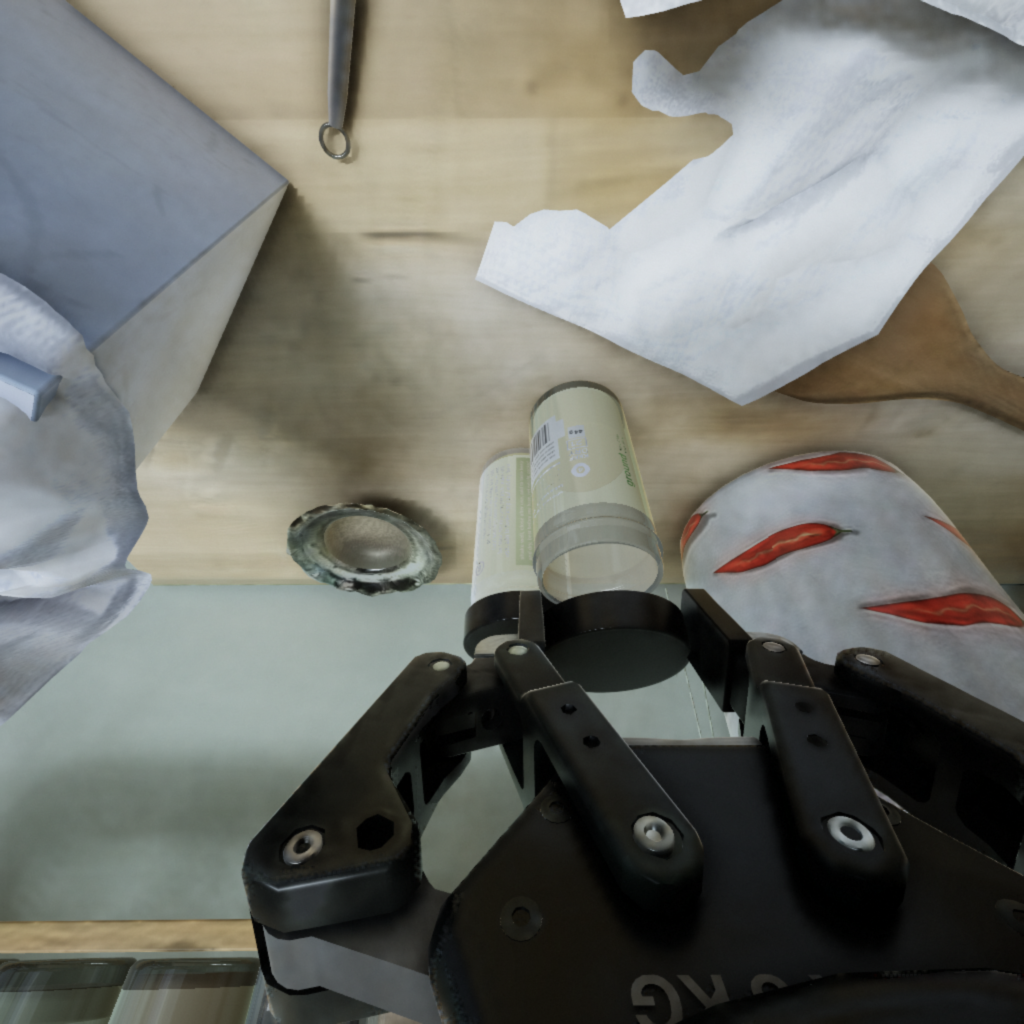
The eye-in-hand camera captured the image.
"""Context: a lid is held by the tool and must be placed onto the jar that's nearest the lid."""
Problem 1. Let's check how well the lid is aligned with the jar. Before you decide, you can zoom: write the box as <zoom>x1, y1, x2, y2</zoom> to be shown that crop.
<zoom>440, 470, 710, 740</zoom>
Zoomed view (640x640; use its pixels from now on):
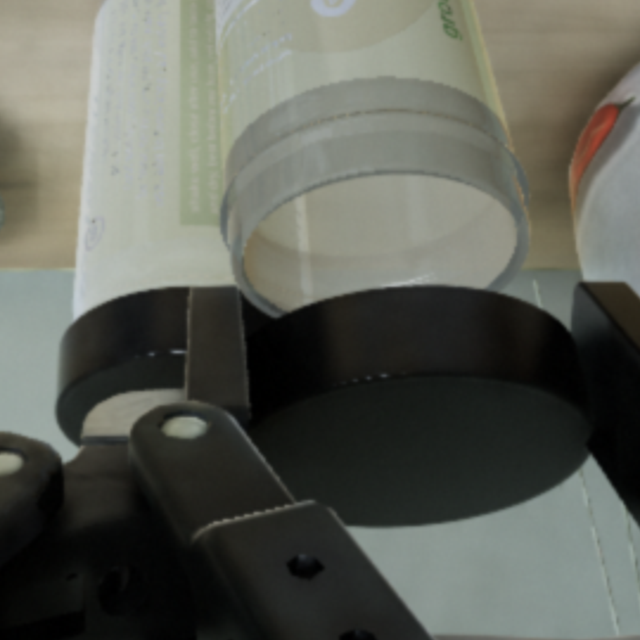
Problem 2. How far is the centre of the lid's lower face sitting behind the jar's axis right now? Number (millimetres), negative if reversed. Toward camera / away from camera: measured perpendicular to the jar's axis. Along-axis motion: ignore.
3.8
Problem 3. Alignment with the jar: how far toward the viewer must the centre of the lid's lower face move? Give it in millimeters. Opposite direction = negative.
3.8
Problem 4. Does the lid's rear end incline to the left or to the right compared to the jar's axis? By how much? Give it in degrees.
0 degrees
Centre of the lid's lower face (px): (395, 378)
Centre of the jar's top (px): (379, 260)
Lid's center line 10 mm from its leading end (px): (405, 441)
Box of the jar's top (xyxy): [228, 166, 532, 336]
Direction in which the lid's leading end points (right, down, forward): [-0.01, -0.75, 0.66]
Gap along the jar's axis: 18.3 mm
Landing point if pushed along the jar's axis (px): (380, 273)
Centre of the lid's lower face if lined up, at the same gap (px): (394, 365)
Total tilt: 1 degree
